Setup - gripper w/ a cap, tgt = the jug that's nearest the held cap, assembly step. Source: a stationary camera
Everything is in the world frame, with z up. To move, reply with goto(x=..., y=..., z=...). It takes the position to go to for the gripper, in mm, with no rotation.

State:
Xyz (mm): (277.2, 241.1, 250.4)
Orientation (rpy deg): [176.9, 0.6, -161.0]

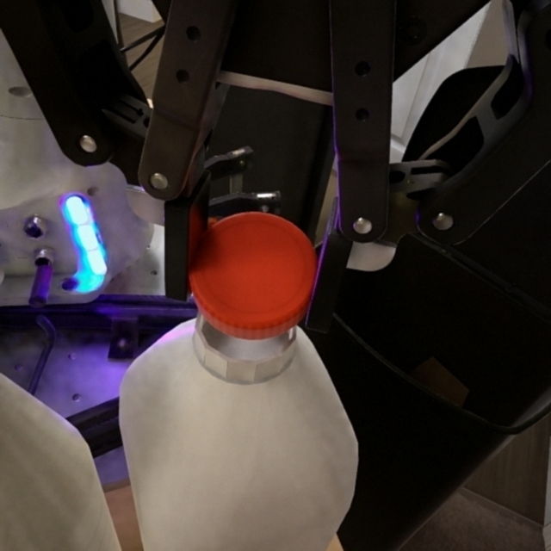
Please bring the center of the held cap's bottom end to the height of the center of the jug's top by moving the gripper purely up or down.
goto(x=277.2, y=241.1, z=238.9)
